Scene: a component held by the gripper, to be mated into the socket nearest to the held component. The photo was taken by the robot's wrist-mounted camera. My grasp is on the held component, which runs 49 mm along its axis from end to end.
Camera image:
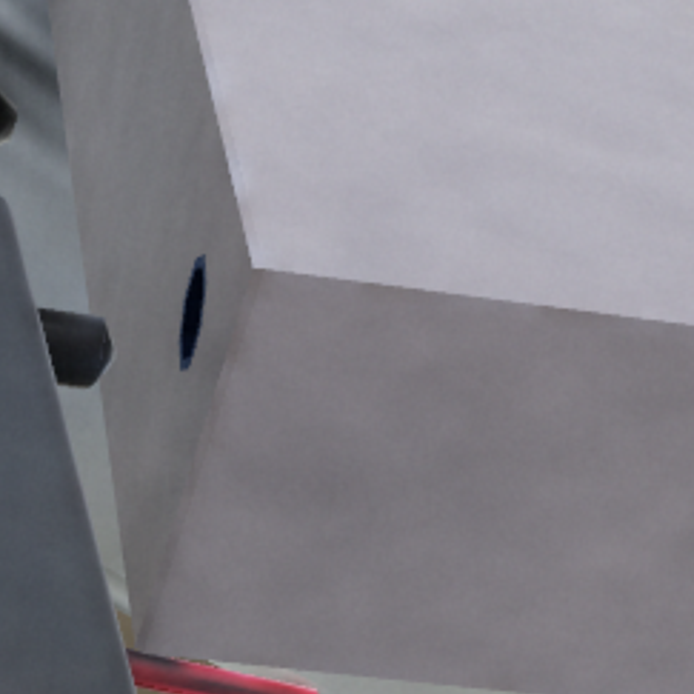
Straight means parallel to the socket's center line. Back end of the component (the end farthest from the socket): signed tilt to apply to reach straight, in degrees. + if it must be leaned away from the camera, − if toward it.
7°
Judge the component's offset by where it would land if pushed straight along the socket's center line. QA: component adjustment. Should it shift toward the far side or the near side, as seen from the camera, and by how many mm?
Far side, 7 mm
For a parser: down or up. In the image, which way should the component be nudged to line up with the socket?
up
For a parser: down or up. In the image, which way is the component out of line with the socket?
down
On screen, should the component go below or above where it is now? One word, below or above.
above
